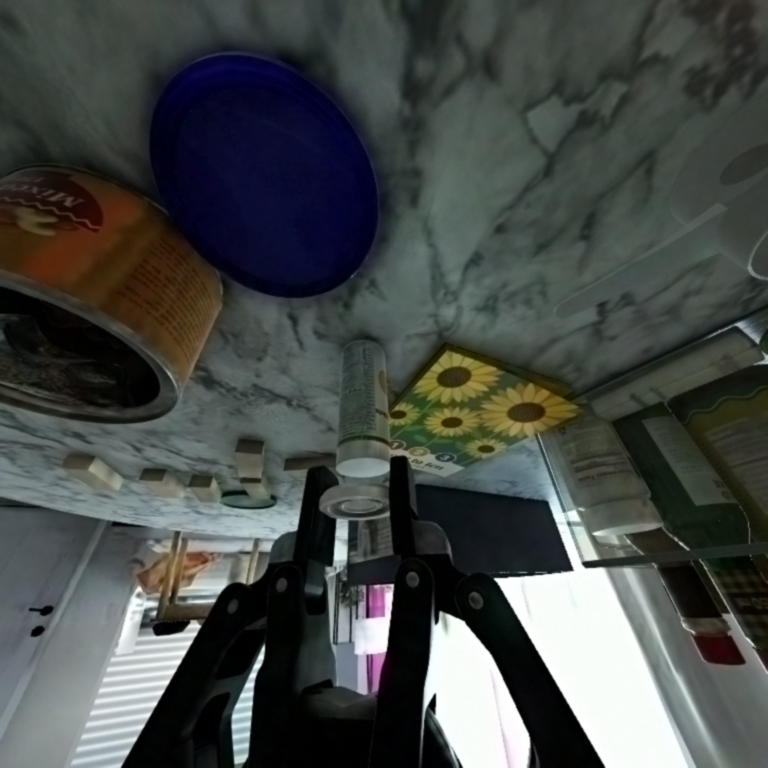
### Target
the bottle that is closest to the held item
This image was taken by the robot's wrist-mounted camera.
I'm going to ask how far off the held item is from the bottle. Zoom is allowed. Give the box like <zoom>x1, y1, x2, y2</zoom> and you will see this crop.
<zoom>260, 380, 430, 550</zoom>
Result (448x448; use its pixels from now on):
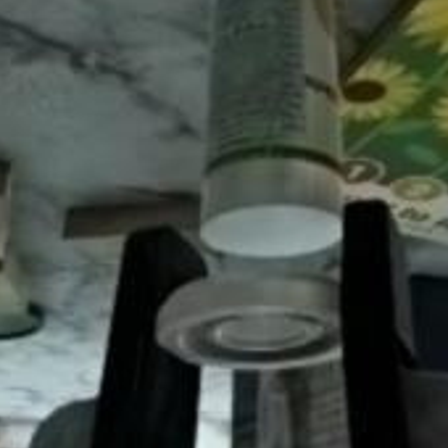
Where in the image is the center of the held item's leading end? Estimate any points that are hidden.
(263, 304)
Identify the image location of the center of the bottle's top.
(273, 233)
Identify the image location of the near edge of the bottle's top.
(274, 205)
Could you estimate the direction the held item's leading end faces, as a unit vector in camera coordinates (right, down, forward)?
[-0.04, -0.77, 0.64]
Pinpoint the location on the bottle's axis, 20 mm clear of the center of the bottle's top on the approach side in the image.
(273, 340)
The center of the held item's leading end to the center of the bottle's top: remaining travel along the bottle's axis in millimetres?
18.4 mm
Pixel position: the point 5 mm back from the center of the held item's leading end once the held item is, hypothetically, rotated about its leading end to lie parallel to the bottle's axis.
(263, 336)
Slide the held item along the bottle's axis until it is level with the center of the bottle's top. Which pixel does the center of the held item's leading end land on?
(264, 198)
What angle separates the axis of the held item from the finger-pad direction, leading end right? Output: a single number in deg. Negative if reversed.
-1.4
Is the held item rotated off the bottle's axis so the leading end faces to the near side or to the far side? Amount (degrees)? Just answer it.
3.4° to the far side
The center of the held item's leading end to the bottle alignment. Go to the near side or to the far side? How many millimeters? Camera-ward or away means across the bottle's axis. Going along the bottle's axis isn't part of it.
17.8 mm to the far side
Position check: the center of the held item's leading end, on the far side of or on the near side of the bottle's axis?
near side
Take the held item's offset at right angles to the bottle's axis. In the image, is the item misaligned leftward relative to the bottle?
Yes
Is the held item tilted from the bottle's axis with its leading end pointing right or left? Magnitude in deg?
0.3° right
